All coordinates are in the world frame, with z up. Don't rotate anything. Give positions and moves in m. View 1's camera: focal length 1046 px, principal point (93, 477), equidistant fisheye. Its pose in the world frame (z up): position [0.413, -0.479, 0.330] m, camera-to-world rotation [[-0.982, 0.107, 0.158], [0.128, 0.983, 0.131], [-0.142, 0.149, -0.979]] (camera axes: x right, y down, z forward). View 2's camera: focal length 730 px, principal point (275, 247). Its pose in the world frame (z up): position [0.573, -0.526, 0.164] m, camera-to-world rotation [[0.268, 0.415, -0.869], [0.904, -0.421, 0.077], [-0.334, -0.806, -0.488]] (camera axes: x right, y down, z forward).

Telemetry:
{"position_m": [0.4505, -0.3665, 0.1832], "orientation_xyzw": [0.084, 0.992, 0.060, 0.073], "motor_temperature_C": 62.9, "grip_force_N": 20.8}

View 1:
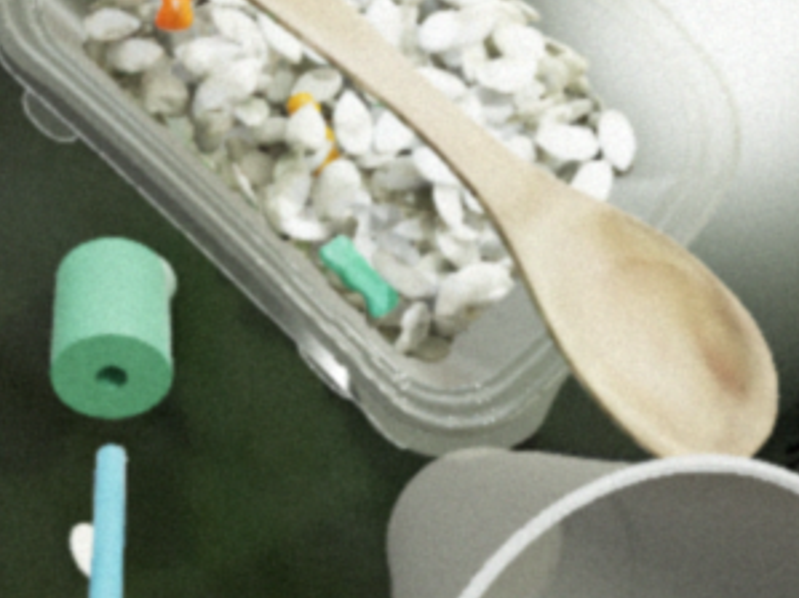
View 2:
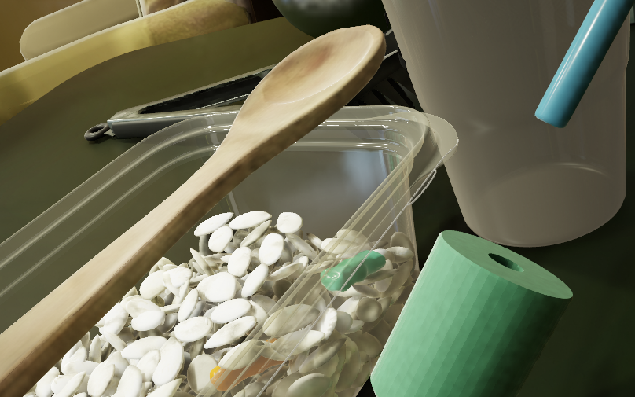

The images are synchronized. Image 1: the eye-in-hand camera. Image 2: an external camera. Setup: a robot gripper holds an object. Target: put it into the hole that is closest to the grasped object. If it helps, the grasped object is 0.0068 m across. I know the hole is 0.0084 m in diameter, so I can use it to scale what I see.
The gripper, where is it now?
[0.4505, -0.3665, 0.1832]

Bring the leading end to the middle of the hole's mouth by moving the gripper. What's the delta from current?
[0.0014, -0.0161, -0.0265]

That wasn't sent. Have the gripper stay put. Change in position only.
[0.0000, 0.0000, 0.0000]
